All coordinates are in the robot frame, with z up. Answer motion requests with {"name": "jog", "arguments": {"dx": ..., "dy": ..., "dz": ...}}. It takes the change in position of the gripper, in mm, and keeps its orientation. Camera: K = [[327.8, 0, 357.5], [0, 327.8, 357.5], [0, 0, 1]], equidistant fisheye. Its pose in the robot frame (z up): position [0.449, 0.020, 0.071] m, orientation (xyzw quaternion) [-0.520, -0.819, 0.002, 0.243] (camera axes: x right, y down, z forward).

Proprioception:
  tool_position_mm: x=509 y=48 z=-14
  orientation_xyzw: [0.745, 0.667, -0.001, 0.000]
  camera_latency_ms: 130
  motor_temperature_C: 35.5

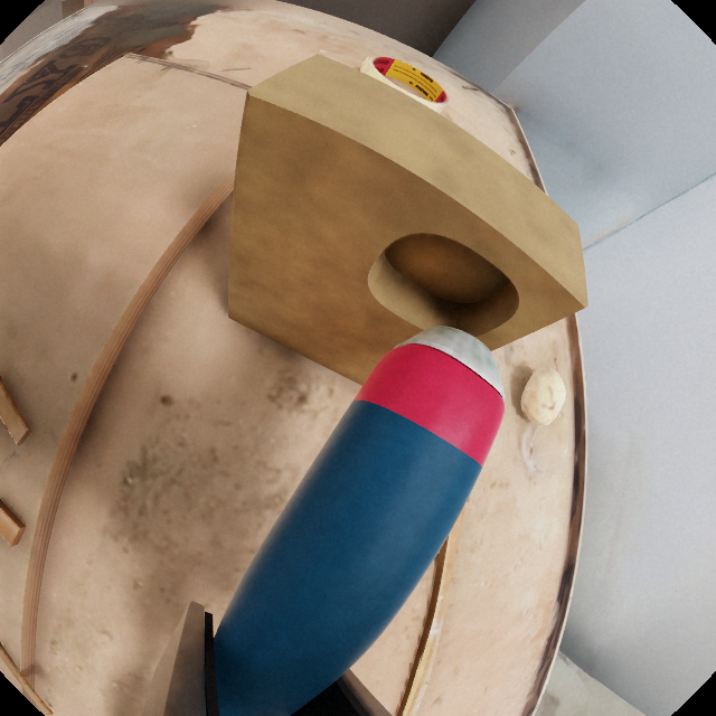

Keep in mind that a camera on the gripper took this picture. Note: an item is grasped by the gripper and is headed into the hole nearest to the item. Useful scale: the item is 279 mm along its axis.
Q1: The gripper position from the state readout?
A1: x=509 y=48 z=-14
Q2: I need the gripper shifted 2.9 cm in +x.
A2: {"name": "jog", "arguments": {"dx": 29, "dy": 0, "dz": 0}}
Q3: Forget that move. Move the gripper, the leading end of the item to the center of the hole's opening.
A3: {"name": "jog", "arguments": {"dx": -7, "dy": -11, "dz": 3}}
